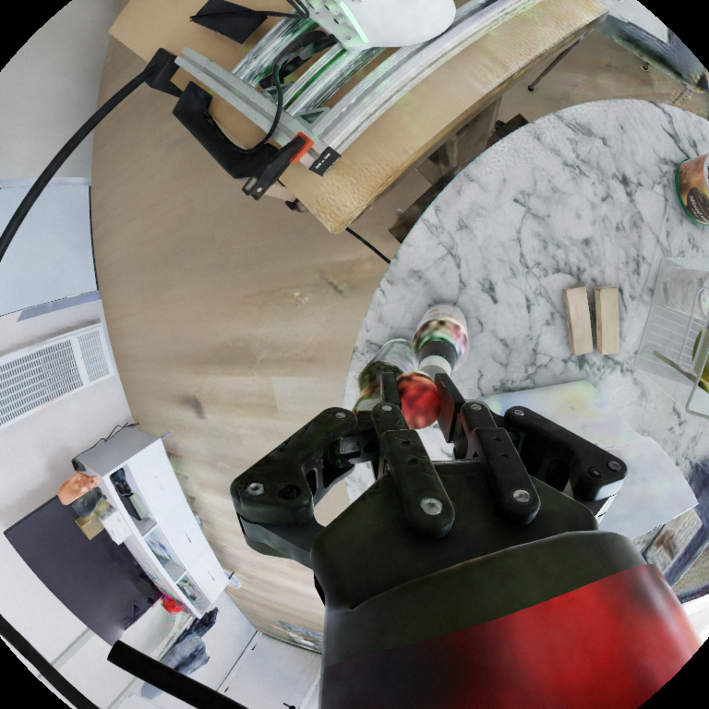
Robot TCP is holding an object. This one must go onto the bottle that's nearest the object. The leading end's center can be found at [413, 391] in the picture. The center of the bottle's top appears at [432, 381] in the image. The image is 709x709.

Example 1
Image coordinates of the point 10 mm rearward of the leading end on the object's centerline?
[416, 399]
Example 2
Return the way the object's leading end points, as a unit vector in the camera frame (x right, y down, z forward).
[0.02, -0.31, 0.95]
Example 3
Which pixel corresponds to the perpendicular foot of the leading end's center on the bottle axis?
[429, 396]
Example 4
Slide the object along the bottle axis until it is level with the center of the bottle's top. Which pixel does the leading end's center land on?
[418, 376]
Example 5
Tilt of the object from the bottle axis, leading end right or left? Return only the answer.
left
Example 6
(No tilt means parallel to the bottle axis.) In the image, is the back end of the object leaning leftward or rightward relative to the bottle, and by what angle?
Rightward, 17°
